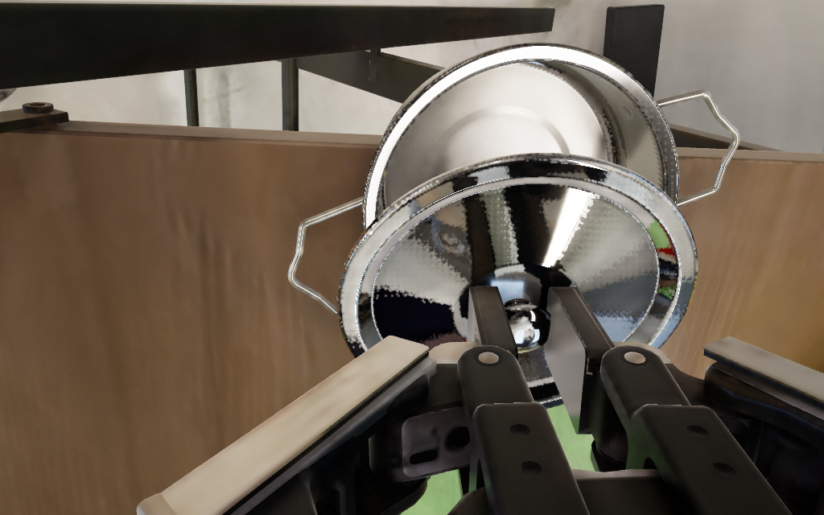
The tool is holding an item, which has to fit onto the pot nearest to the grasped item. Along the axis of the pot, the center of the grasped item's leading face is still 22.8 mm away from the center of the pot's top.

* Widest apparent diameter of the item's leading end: 307 px
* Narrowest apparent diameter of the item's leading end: 213 px
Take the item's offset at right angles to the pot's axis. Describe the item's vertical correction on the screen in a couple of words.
Move it up
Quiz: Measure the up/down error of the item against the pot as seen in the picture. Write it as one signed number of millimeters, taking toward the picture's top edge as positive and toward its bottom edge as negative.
-17 mm
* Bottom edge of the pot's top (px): (514, 354)
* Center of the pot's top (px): (525, 214)
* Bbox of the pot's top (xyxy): [362, 43, 680, 354]
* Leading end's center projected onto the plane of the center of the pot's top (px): (492, 266)
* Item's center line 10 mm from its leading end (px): (520, 327)
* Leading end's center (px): (513, 300)
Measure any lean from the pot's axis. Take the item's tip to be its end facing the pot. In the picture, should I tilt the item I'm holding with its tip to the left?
Yes
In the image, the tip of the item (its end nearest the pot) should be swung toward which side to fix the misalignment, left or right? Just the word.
left
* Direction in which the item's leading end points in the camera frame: [-0.05, -0.65, 0.76]
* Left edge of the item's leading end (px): (363, 301)
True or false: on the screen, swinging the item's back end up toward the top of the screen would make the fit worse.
False
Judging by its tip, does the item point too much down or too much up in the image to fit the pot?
up
